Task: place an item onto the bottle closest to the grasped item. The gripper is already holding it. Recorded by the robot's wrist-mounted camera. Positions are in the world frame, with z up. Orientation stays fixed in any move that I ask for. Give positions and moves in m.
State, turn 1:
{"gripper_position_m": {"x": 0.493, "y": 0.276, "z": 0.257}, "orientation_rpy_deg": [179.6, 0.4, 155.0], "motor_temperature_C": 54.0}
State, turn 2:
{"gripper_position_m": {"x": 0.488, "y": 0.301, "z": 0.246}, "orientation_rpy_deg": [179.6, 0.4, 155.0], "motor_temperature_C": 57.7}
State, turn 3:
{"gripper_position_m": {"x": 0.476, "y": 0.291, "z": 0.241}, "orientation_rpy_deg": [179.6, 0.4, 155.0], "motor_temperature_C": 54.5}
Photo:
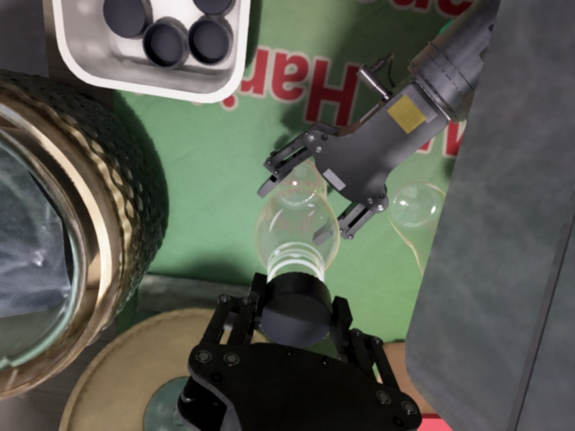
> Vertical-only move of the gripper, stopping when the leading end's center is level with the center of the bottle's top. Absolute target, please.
{"x": 0.476, "y": 0.291, "z": 0.235}

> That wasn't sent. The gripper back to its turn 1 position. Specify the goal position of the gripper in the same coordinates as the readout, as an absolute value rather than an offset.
{"x": 0.493, "y": 0.276, "z": 0.257}
